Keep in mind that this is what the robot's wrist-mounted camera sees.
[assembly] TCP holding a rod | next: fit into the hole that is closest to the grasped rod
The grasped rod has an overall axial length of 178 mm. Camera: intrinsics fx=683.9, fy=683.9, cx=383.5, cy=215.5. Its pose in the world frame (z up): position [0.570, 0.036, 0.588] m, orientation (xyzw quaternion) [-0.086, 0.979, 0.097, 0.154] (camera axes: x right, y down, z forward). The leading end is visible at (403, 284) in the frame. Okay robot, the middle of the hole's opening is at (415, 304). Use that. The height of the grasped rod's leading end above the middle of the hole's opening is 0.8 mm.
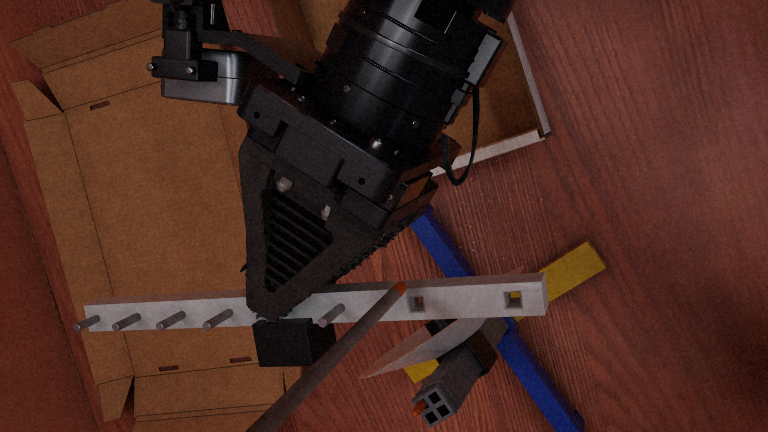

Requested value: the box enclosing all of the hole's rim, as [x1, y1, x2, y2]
[407, 296, 424, 312]
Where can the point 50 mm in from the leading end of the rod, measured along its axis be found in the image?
(363, 325)
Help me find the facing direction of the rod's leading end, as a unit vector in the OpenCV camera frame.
[0.30, -0.19, 0.93]
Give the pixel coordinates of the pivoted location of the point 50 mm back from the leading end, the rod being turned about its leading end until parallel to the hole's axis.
(361, 322)
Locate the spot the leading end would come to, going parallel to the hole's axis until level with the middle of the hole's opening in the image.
(404, 284)
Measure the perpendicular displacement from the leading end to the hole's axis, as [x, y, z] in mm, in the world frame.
[-6.3, 7.3, 0.0]
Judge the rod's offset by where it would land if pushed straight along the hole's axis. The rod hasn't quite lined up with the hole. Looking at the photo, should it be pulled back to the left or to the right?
It should be pulled back to the right.
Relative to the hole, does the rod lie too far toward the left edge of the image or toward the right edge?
It lies too far toward the left edge.
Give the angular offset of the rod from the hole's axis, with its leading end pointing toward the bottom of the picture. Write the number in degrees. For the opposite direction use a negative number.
-1
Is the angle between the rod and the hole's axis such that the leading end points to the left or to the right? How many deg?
left, 1°
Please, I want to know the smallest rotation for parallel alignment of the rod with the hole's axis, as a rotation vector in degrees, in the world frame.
[1, 1, 0]
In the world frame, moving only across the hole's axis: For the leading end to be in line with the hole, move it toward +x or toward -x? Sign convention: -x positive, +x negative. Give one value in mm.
+6
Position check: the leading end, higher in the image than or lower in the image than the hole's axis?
higher
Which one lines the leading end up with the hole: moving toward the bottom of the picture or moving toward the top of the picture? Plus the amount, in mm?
down, 8 mm
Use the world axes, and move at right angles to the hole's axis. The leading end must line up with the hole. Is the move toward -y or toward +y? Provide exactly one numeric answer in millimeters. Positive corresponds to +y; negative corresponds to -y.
+7
